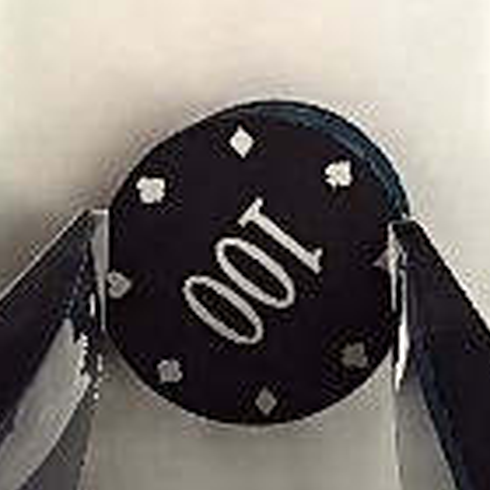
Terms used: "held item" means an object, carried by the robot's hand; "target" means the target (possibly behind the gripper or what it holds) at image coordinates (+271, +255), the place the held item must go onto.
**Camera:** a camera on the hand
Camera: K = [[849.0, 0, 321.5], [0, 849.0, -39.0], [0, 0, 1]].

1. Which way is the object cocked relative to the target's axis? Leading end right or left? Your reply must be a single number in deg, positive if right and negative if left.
+8
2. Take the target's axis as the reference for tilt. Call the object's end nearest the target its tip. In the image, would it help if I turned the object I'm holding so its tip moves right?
No
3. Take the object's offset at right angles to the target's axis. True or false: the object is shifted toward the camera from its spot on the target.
True
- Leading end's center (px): (255, 263)
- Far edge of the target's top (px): (297, 399)
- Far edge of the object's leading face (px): (283, 409)
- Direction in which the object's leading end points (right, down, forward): [0.00, -0.06, 1.00]
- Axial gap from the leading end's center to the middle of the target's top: 6 mm
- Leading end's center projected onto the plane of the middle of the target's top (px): (253, 248)
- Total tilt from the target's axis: 8°
